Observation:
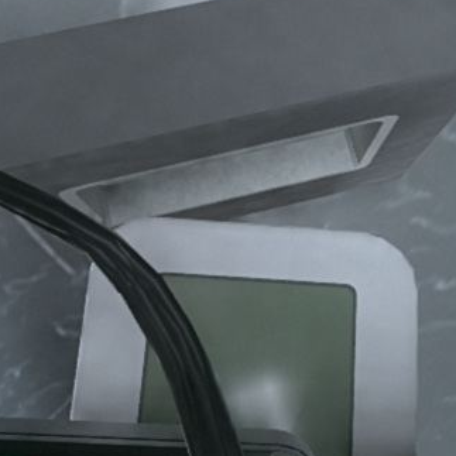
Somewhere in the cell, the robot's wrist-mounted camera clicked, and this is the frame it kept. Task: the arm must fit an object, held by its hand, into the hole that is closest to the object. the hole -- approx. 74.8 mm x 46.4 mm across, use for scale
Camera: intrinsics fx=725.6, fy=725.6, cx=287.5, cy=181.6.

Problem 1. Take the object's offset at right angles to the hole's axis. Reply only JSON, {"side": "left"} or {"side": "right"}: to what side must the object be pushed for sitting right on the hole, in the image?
{"side": "left"}

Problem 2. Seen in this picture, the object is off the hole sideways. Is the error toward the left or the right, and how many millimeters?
Toward the right, 1.9 mm

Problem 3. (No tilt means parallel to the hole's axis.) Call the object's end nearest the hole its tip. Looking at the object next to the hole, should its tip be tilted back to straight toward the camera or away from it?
Its tip should be tilted back toward the camera.

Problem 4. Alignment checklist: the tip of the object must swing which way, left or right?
left

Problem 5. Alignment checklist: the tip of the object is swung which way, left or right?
right
